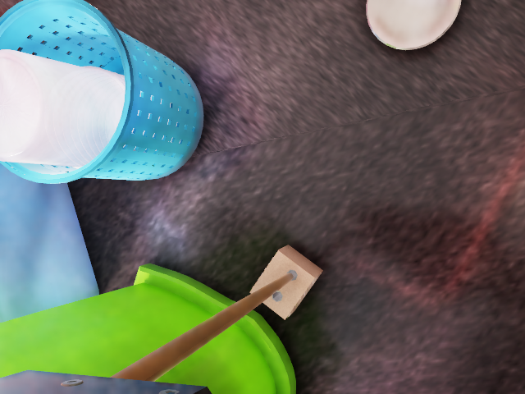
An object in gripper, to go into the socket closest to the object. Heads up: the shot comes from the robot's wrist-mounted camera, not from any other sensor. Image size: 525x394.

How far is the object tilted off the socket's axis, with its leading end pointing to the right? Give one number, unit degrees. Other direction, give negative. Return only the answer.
-2
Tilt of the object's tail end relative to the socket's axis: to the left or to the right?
right
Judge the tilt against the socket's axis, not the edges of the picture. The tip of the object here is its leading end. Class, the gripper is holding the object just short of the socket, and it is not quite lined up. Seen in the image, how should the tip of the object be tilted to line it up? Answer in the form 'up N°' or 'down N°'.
up 3°
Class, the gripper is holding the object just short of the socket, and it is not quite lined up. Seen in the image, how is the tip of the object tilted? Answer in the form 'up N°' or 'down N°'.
down 3°
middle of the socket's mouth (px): (292, 275)
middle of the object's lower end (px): (289, 276)
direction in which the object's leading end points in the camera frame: [0.26, 0.00, 0.97]
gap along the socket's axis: 0.4 mm
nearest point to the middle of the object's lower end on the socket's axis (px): (291, 275)
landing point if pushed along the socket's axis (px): (289, 276)
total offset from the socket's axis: 1.6 mm
